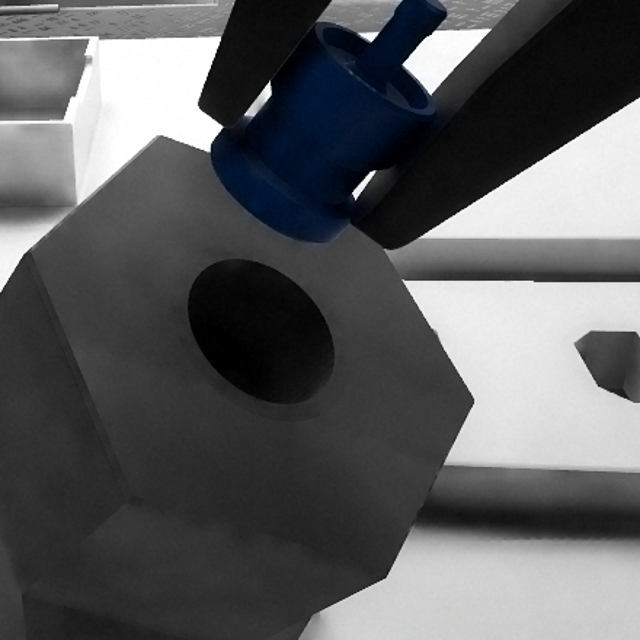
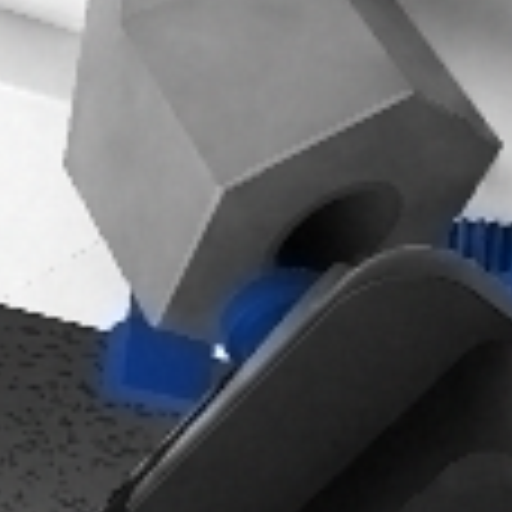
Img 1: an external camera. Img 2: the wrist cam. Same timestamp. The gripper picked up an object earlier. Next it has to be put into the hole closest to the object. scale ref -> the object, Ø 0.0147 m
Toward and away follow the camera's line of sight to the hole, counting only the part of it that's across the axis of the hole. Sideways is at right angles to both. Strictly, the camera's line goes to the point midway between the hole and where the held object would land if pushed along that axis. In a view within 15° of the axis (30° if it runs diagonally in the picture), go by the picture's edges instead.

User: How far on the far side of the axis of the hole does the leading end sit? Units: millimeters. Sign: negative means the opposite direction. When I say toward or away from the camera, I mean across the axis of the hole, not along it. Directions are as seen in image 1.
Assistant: 7.3
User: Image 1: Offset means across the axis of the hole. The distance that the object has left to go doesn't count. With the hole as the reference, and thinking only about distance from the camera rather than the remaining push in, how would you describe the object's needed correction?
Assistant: Closer to the camera
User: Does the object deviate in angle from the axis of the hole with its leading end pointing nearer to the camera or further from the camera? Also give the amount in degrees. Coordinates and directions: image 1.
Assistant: Nearer, 16.6 degrees
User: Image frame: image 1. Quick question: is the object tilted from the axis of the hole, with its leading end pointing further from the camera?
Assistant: No
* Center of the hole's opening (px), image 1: (262, 328)
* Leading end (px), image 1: (272, 191)
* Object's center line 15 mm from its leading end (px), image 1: (374, 68)
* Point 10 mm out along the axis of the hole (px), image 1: (320, 272)
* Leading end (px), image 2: (280, 313)
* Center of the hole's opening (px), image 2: (333, 236)
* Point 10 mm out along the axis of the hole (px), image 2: (374, 301)
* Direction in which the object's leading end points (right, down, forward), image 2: [-0.27, -0.63, 0.73]
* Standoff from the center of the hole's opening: 7.1 mm
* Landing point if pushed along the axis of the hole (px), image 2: (251, 266)
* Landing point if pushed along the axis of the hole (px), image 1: (235, 232)
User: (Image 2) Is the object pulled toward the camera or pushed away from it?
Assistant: pulled
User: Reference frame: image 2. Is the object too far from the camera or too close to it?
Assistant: Too close to the camera, by 4.7 mm.
